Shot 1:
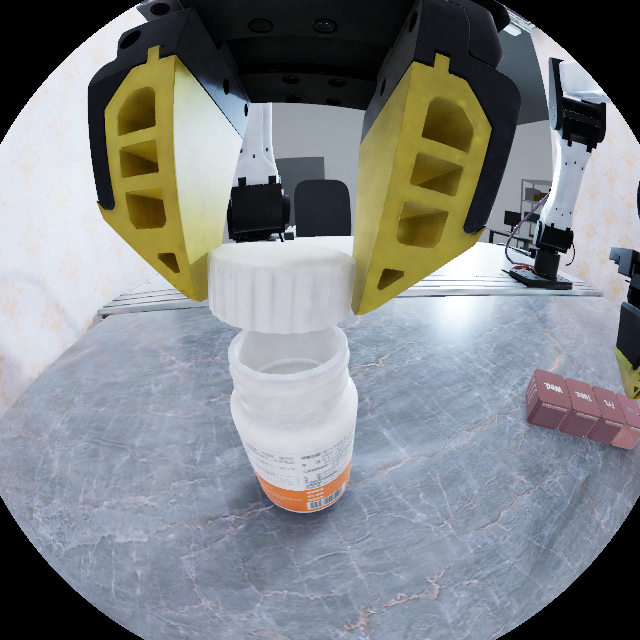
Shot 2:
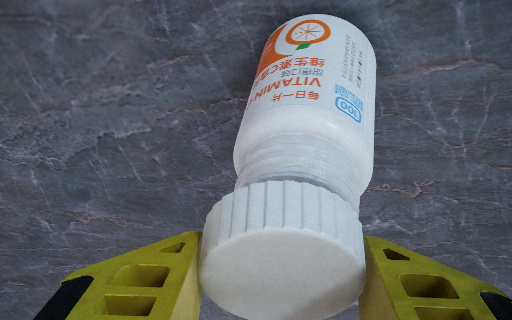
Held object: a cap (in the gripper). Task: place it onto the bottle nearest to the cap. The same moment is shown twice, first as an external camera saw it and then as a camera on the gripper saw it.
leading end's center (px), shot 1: [279, 300]
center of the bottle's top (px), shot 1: [286, 341]
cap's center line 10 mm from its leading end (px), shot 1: [281, 267]
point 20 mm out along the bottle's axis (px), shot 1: [280, 275]
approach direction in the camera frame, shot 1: [0.03, 0.90, 0.44]
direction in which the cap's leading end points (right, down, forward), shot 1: [-0.10, 0.90, 0.41]
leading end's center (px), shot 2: [282, 235]
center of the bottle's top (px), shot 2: [292, 218]
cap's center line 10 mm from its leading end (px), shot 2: [282, 266]
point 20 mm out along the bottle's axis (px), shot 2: [283, 277]
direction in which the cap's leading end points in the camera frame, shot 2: [0.05, -0.69, 0.73]
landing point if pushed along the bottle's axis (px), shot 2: [287, 204]
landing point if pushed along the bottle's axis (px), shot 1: [283, 332]
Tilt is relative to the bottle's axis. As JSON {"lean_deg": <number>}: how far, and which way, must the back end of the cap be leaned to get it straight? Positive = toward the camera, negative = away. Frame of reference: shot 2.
{"lean_deg": -1.8}
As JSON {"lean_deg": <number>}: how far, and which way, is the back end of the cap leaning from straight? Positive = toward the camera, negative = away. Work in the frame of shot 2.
{"lean_deg": 1.8}
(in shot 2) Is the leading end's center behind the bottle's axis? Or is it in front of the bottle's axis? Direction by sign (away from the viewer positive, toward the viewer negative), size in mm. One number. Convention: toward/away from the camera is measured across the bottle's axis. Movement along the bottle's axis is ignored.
-5.5
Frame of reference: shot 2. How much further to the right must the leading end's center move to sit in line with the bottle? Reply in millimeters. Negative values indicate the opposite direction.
2.0
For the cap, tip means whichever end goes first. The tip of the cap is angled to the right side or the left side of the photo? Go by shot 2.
It is angled to the left side.
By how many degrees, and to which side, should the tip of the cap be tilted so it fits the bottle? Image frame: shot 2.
7.2° to the right
